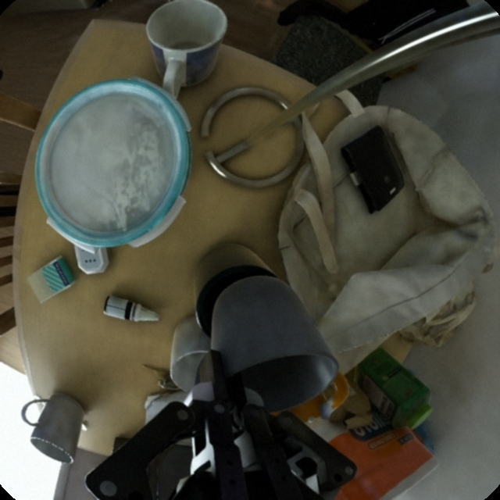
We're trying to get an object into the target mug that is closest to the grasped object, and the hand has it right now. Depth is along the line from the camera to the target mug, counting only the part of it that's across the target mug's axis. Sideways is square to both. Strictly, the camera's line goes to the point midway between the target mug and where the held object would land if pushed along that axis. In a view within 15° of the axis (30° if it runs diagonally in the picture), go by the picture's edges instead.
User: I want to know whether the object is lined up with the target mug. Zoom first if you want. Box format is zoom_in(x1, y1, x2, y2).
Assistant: zoom_in(110, 150, 350, 390)
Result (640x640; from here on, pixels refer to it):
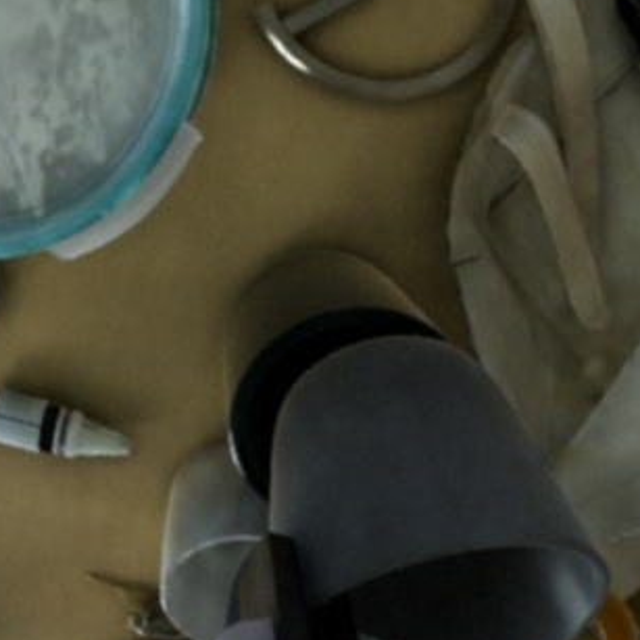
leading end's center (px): (387, 423)
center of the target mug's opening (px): (356, 428)
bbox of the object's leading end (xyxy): [277, 334, 491, 495]
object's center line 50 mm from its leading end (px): (419, 539)
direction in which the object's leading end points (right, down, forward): [-0.17, -0.48, 0.86]
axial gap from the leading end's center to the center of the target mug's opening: 20.3 mm
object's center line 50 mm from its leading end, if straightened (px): (434, 508)
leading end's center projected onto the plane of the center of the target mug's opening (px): (373, 397)
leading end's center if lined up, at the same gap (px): (369, 456)
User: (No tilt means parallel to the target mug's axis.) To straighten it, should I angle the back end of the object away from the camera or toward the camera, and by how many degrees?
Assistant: Toward the camera, 11 degrees
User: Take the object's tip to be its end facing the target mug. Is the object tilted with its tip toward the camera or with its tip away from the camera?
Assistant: It's tilted 11° with its tip toward the camera.
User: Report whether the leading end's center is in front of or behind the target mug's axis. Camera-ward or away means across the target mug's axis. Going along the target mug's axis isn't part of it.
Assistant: in front
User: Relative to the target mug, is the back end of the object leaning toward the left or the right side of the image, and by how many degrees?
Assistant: Toward the left side, 9 degrees
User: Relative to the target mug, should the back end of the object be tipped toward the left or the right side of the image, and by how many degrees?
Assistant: Toward the right side, 9 degrees
